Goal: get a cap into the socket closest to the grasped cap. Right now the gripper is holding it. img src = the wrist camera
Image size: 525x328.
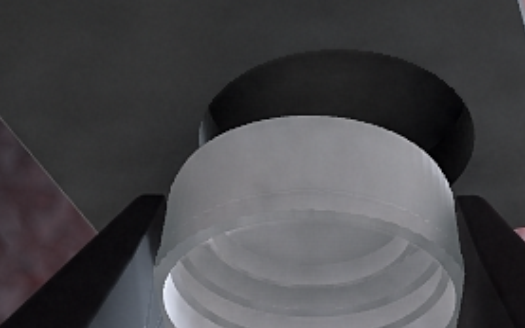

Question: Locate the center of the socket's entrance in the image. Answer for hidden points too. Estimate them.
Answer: (336, 145)
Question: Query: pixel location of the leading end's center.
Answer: (311, 199)
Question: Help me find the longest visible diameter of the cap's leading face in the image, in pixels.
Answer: 278
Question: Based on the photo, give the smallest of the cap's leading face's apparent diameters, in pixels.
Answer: 168
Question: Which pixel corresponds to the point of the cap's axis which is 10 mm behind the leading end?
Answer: (310, 274)
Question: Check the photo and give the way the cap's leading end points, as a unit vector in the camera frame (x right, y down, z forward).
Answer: [0.01, -0.64, 0.77]
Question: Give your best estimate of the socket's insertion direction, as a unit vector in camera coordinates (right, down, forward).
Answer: [0.00, -0.64, 0.77]
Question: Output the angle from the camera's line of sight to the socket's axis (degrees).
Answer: 52
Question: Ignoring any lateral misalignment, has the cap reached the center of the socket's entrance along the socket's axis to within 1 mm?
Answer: No
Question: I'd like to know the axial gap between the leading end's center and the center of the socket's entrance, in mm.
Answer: 8.2
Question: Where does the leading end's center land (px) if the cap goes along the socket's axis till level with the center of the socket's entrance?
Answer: (311, 144)
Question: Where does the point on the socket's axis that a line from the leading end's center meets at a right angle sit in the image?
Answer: (337, 200)
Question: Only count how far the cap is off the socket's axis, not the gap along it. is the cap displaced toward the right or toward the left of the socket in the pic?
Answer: toward the left
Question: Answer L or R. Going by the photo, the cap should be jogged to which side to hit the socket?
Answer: R
